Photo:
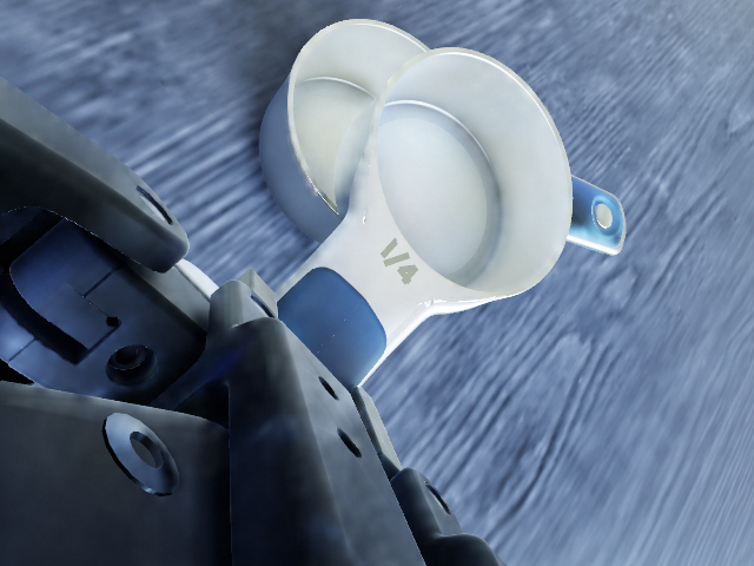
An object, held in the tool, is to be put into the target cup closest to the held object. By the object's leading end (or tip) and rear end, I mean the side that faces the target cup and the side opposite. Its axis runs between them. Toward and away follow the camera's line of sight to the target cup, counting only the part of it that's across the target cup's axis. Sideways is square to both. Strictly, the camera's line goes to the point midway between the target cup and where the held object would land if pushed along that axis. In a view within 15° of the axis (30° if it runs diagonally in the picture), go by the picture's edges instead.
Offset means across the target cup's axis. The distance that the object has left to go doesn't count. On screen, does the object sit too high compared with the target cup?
No
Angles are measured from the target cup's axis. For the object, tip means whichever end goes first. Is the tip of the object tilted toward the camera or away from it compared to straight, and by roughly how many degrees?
Away from the camera, 3.6°
